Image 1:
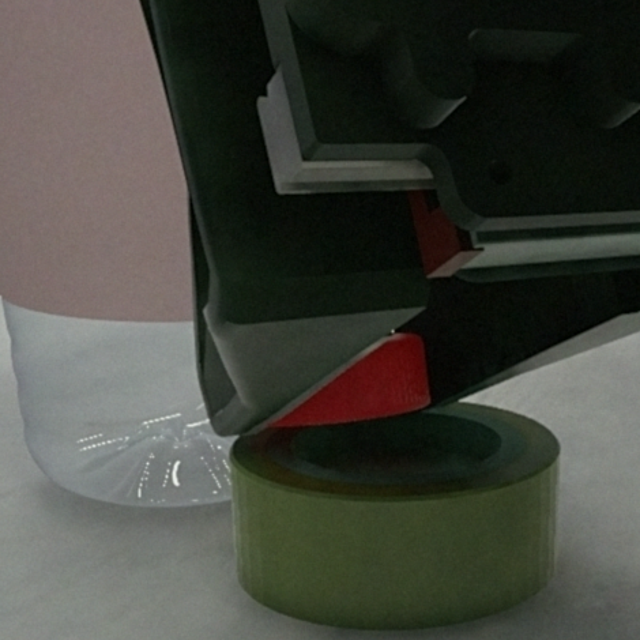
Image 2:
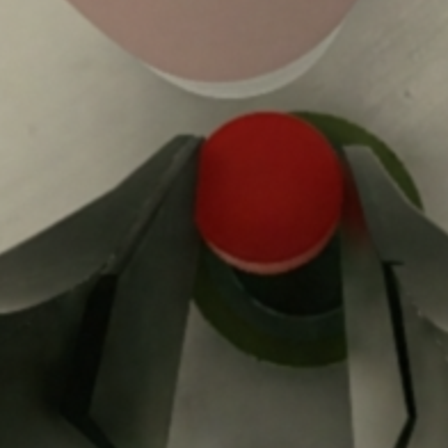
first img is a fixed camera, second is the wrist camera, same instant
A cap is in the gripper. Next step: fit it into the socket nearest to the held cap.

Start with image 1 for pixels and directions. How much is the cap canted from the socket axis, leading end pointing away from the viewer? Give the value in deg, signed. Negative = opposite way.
-10
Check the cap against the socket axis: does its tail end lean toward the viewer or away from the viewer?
away
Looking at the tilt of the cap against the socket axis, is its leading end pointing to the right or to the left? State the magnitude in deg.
right, 4°
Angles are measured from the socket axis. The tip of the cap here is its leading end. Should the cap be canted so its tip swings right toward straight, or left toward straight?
Left
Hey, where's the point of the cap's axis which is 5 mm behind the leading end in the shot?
(332, 381)
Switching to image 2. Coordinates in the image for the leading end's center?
(267, 196)
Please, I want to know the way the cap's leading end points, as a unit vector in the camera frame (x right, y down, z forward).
[0.02, 0.43, 0.90]
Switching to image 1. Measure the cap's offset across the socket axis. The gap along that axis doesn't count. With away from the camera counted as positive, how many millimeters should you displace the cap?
-3.7 mm
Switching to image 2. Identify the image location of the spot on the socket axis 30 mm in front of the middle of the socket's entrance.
(301, 234)
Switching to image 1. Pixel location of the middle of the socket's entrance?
(397, 440)
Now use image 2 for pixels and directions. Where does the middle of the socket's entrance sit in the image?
(302, 234)
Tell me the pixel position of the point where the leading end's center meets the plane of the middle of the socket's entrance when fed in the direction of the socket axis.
(268, 197)
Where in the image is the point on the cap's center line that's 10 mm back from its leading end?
(265, 184)
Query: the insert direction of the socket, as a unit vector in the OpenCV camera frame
[0.03, 0.25, 0.97]
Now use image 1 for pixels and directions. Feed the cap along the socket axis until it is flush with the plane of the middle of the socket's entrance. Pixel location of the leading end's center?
(336, 435)
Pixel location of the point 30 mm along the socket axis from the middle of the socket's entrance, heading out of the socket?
(394, 258)
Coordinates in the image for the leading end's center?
(335, 411)
